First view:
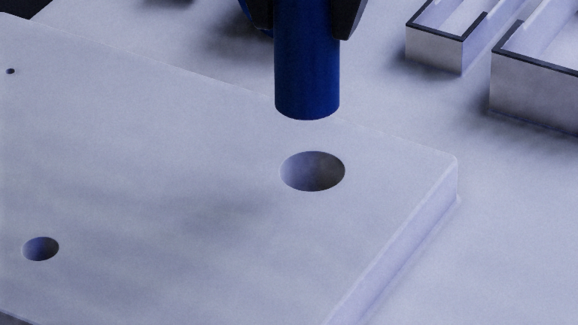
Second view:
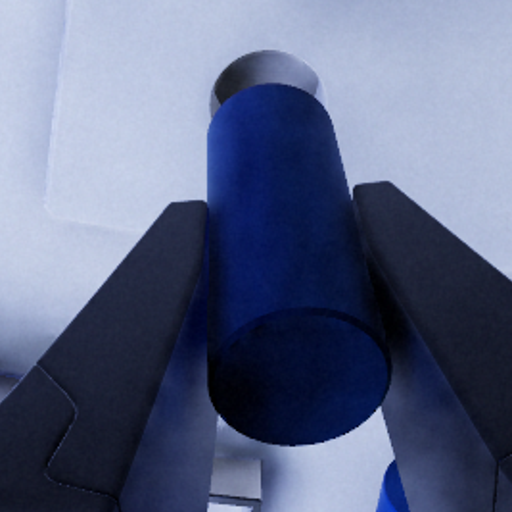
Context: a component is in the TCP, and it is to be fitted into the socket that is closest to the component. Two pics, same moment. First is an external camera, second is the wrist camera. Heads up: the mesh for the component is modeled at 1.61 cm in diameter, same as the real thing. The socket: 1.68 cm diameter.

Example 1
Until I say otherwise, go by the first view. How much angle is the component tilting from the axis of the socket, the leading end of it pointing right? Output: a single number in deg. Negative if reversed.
-1
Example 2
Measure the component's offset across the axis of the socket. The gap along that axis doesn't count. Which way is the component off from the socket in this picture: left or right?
left
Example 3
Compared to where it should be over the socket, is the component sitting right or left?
left
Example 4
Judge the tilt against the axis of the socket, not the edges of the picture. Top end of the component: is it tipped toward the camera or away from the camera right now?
away
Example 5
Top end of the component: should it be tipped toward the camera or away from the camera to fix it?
toward
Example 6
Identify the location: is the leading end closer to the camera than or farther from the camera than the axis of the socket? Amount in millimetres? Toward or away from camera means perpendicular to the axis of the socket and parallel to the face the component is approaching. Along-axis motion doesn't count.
Closer, 3.0 mm
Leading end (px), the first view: (307, 105)
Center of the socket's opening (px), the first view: (312, 170)
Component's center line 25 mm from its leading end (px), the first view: (306, 15)
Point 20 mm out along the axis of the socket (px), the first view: (310, 107)
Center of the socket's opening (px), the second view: (268, 105)
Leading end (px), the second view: (270, 139)
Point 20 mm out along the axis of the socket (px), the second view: (272, 154)
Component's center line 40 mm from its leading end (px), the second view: (293, 324)
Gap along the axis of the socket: 23.0 mm
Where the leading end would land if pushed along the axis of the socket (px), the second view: (265, 85)
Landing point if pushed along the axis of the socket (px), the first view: (309, 178)
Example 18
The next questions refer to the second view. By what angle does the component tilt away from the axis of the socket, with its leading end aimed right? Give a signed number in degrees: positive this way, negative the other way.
-1
